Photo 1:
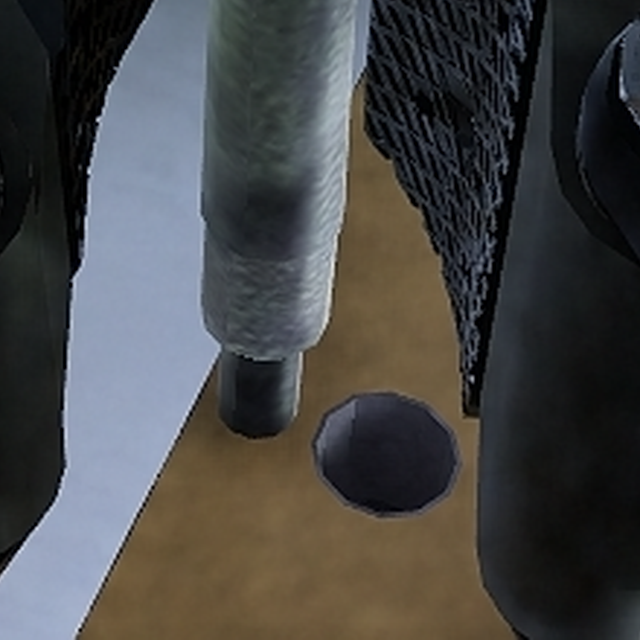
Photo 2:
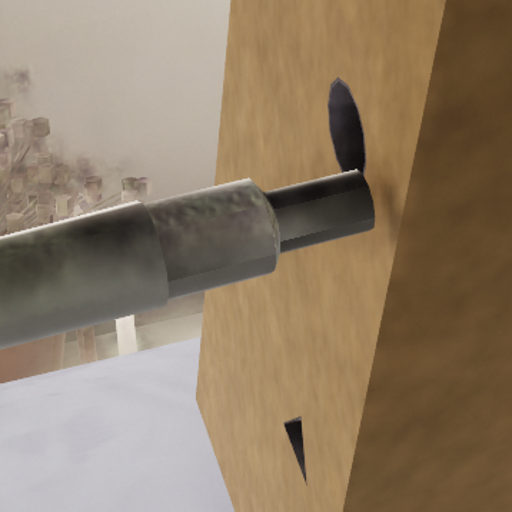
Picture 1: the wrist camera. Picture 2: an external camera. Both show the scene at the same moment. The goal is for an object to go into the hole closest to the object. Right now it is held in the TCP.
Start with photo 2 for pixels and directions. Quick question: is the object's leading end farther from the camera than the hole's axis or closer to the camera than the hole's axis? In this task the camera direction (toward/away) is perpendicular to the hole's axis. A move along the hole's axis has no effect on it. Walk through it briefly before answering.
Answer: Photo 2: leading end at [363, 200], hole at [346, 133]
Photo 1: leading end at [256, 406], hole at [386, 453]
Let g be the gap along the axis, d the offset away from photo 2's camera, and s the offset downward in photo 2
s ≈ 6.7 mm
In photo 2 it looks -0.5 mm out along the axis: 0.95 g + 0.3 d - 0.01 s = -0.5
In photo 1 it looks -10.0 mm across the axis (right is positive): 0.77 d - 0.64 s = -10.0
Solving: g = 1.9 mm, d = -7.4 mm
So: Closer
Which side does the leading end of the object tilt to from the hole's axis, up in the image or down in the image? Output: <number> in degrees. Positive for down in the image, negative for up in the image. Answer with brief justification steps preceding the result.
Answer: Leading end at [363, 200]
20 mm back along its center line: [158, 251]
If it were straight, that would be at [157, 240]
The difference has a component of 11.4 px down in the image
At about 11.01 px/mm, that's 11.4 / 11.01 = 1.0 mm
Its back end leans asin(1.0 / 20) = 3° that way, so its leading end points up in the image
So: -3
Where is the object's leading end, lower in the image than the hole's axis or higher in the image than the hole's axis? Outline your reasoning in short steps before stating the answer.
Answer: Leading end at [363, 200], hole at [346, 133]
Gap along the axis ≈ 1.9 mm
Pushed straight in, it lands at [382, 196]
Its miss has a component of 68.9 px down in the image
Scale that way ≈ 10.31 px/mm
Offset = 68.9 / 10.31 = 6.7 mm
So: Lower
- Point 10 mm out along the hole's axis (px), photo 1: [400, 368]
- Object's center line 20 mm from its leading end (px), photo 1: [271, 216]
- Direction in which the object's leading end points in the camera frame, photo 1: [-0.05, 0.81, 0.59]
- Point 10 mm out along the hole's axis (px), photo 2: [249, 150]
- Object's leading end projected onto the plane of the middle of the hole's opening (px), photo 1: [255, 422]
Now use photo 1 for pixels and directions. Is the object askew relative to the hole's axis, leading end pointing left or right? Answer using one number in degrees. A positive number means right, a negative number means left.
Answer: 1
